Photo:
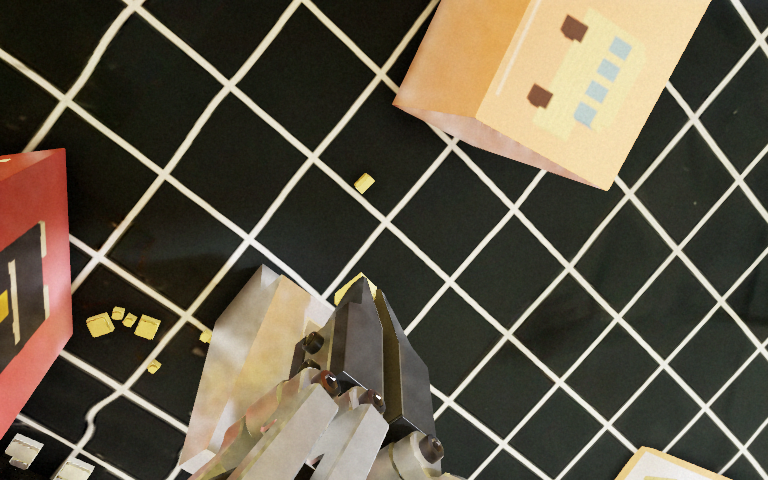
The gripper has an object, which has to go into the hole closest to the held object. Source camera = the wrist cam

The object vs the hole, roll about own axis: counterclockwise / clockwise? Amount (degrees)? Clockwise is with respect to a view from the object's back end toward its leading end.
0.6° clockwise
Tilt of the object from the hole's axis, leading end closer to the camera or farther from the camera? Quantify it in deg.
18.3° closer
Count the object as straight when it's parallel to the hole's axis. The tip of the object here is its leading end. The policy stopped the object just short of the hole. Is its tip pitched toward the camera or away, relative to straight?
Its tip is pitched toward the camera.
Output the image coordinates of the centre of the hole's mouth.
(316, 338)
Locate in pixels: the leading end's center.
(342, 306)
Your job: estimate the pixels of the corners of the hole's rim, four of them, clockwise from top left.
(308, 319), (330, 335), (324, 357), (301, 341)
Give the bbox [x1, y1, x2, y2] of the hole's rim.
[301, 319, 330, 357]
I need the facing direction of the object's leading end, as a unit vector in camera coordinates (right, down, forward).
[-0.75, 0.61, 0.24]
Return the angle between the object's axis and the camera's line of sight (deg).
68.2
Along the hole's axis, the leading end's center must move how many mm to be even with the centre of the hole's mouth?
18 mm
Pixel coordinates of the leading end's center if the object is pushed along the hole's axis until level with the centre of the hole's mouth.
(309, 330)
